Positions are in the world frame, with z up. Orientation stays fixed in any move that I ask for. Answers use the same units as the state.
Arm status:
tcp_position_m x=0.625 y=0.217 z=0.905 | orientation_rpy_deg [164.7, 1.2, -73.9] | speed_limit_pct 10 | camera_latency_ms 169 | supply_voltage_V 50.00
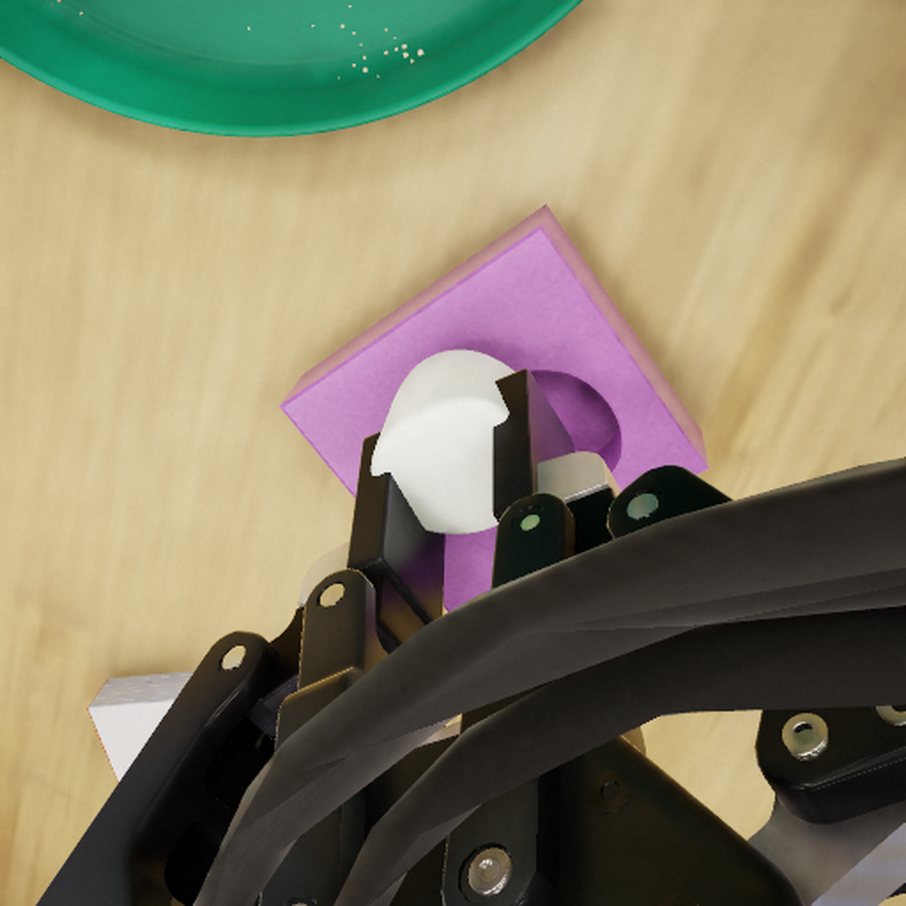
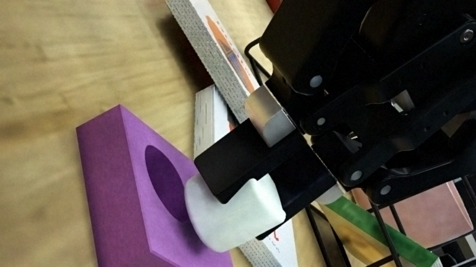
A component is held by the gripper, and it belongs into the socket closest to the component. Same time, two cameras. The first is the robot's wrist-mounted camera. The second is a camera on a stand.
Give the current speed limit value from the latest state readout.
10%
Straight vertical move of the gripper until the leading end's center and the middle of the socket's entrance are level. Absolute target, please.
x=0.625 y=0.217 z=0.899
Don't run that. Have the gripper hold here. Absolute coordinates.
x=0.625 y=0.217 z=0.905
